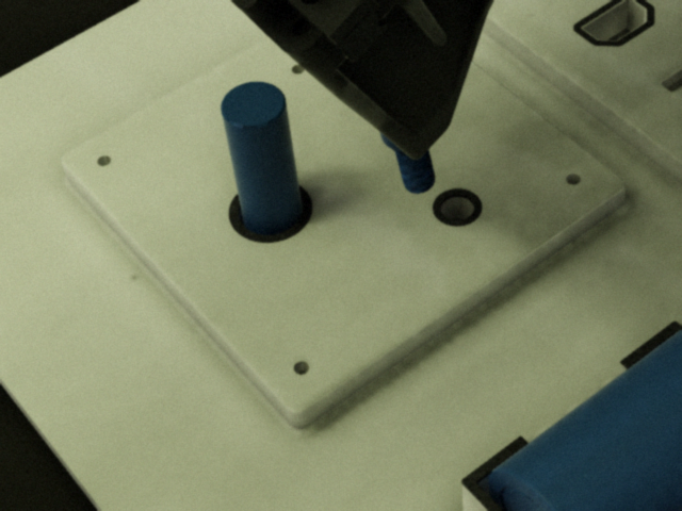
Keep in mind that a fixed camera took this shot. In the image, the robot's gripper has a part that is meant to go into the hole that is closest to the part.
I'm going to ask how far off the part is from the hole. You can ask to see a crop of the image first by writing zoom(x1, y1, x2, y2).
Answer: zoom(340, 110, 510, 280)
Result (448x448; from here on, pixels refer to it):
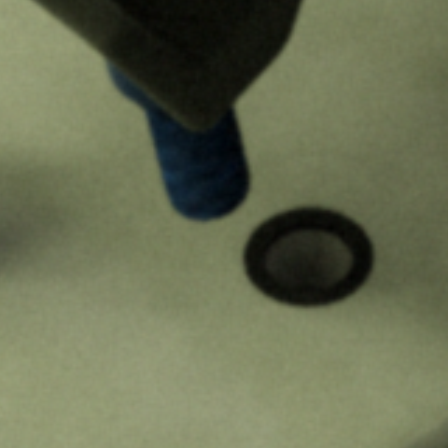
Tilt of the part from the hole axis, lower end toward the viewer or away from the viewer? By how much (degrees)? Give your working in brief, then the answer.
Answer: Lower end at x=209, y=187
10 mm back along its center line: x=192, y=123
If it were straight, that would be at x=205, y=117
The difference has a component of 5.1 px toward the viewer
At about 7.85 px/mm, that's 5.1 / 7.85 = 0.6 mm
Its top leans asin(0.6 / 10) = 3° that way, so its lower end points away from the viewer
=> 3° away
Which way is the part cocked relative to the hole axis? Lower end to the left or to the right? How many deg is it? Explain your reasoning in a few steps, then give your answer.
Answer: Lower end at x=209, y=187
10 mm back along its center line: x=192, y=123
If it were straight, that would be at x=205, y=117
The difference has a component of 13.3 px to the left
At about 10.61 px/mm, that's 13.3 / 10.61 = 1.3 mm
Its top leans asin(1.3 / 10) = 7° that way, so its lower end points to the right
=> 7° right
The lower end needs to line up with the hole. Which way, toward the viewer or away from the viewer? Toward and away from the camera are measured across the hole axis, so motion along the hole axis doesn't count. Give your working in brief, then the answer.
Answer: Lower end at x=209, y=187, hole at x=308, y=256
Gap along the axis ≈ 13.9 mm
Pushed straight in, it lands at x=214, y=279
Its miss has a component of 19.2 px toward the viewer
Scale that way ≈ 7.7 px/mm
Offset = 19.2 / 7.7 = 2.5 mm
=> Away
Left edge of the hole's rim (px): x=263, y=258
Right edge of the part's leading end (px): x=251, y=182
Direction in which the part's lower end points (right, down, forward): [0.20, 0.56, 0.80]
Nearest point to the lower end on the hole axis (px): x=306, y=163
